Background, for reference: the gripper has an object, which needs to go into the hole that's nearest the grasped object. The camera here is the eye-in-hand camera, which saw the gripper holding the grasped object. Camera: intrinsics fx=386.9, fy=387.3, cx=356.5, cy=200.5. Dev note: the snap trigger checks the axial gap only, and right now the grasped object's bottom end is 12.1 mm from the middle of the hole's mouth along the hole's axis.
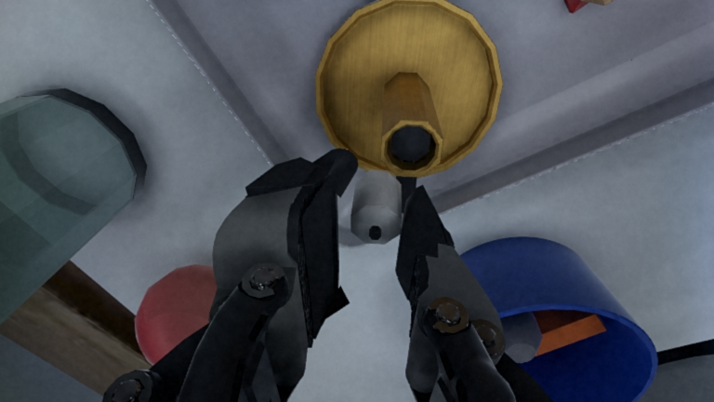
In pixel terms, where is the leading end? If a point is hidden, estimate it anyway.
(378, 186)

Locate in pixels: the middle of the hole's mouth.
(411, 150)

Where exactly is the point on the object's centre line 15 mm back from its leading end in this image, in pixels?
(376, 212)

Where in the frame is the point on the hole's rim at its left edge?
(385, 150)

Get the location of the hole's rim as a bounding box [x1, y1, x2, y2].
[385, 125, 437, 172]

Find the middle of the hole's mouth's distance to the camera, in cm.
14.8 cm

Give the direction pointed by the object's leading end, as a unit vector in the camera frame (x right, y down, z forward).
[0.08, -0.60, 0.79]

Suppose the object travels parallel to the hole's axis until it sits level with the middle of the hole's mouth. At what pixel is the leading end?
(379, 170)

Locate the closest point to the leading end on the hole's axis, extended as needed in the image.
(412, 164)

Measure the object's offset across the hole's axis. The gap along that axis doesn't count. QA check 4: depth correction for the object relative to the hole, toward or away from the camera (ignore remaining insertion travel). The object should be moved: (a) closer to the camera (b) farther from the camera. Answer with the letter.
a

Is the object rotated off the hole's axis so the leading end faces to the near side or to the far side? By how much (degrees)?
near side, 5°

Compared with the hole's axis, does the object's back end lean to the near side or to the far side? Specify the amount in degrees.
far side, 5°

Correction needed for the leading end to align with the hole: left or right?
right

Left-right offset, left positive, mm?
12.3 mm
